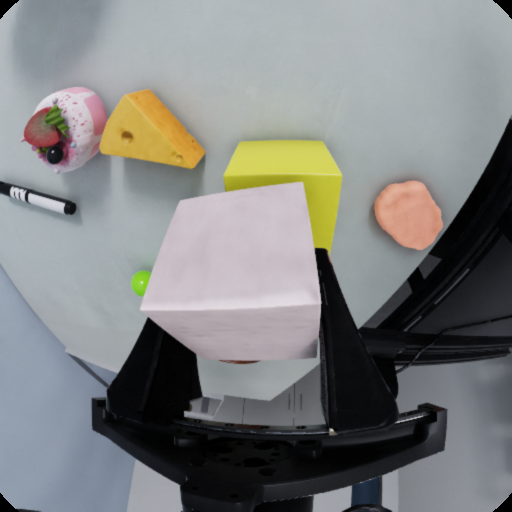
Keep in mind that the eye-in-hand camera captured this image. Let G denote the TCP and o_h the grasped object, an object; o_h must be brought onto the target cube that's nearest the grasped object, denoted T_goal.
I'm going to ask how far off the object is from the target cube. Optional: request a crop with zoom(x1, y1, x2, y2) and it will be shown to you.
zoom(110, 110, 410, 410)
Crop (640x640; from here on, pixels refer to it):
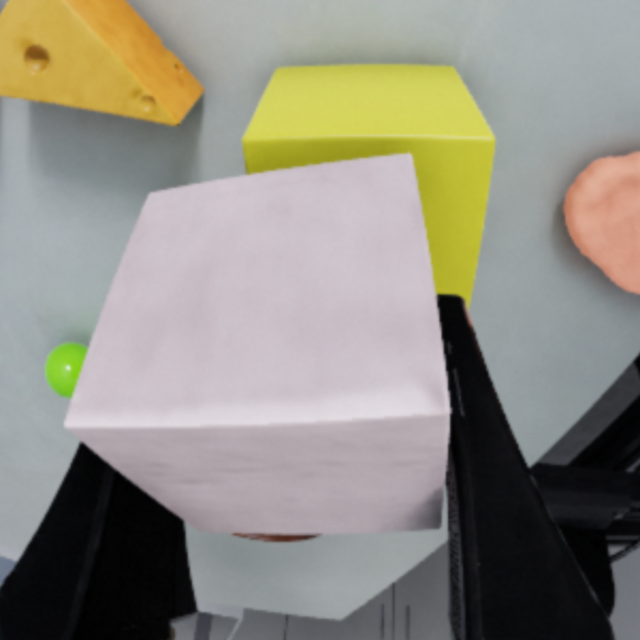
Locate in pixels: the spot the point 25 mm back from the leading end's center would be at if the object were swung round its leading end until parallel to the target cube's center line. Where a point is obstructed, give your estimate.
(290,336)
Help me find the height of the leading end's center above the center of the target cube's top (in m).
0.0077
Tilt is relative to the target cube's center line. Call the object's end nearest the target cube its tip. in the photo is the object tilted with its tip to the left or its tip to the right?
left
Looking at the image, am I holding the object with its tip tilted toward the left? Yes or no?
Yes
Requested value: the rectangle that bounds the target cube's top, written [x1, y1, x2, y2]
[239, 136, 498, 322]
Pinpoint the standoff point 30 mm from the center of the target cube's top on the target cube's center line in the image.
(370,321)
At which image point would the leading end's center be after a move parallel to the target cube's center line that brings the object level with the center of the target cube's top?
(304,247)
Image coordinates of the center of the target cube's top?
(369,240)
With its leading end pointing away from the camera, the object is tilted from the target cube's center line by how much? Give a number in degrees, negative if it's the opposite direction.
-7
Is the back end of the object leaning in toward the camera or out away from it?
away
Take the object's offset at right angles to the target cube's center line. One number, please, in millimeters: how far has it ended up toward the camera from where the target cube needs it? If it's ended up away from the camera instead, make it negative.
-3.7 mm
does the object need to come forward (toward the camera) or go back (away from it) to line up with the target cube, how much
forward, 3.7 mm
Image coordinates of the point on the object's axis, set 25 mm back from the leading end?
(294,345)
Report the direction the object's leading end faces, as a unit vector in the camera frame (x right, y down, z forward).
[0.04, -0.77, 0.63]
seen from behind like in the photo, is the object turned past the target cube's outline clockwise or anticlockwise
anticlockwise
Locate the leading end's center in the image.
(301,265)
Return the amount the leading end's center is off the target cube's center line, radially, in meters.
0.0173
